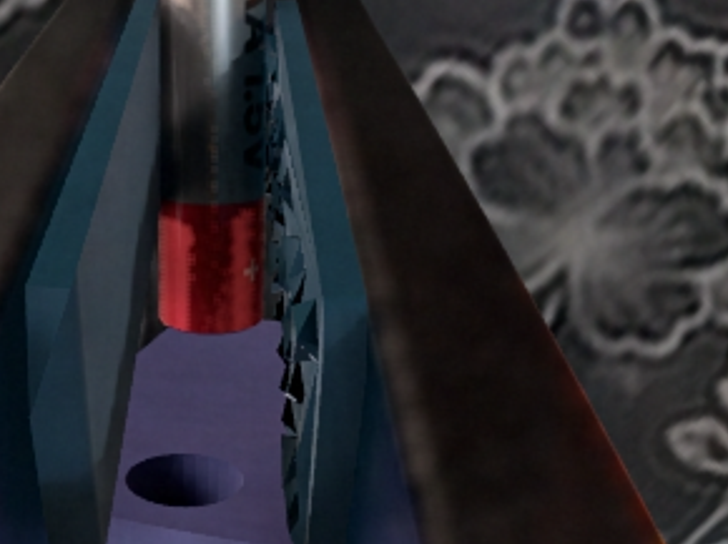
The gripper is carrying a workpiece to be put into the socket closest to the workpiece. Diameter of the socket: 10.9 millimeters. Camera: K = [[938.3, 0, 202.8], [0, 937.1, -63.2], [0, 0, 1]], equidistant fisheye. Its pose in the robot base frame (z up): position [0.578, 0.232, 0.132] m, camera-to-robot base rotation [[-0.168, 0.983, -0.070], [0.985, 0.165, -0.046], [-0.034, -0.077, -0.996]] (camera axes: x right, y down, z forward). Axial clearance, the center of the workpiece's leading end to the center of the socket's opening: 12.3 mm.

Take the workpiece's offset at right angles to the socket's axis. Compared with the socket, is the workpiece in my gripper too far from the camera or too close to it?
It's too far from the camera.
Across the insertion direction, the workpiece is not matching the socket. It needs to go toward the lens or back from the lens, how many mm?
Toward the lens, 9 mm.
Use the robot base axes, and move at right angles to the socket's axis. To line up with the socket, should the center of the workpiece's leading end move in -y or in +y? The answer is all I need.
-y
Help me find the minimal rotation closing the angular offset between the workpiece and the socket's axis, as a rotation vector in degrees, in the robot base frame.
[0, 0, -1]
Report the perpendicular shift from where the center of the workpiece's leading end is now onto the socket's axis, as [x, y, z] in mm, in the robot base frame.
[0.3, -2.1, 9.1]
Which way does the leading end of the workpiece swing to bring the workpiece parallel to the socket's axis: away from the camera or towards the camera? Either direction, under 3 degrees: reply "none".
none
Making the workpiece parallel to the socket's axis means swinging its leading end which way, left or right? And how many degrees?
Left, 1 degree
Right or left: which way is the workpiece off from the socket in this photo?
It's off to the right.
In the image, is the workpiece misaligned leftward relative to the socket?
No
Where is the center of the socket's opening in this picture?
(184, 479)
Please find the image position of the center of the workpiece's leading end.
(211, 329)
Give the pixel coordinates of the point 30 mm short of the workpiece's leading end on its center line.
(211, 28)
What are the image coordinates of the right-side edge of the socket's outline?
(243, 479)
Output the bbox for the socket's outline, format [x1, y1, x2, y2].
[124, 453, 242, 507]
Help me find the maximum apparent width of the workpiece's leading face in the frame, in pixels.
105 px
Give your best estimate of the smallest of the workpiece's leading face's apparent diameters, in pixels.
35 px
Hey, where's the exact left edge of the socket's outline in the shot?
(124, 477)
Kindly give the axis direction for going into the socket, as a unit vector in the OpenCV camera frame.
[-0.01, 1.00, -0.08]
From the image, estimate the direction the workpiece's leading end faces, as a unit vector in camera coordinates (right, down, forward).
[0.00, 1.00, -0.07]
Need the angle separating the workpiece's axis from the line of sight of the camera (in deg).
70 degrees
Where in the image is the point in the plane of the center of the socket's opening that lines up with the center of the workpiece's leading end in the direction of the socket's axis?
(209, 438)
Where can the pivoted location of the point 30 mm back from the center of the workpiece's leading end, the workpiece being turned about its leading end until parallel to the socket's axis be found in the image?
(215, 28)
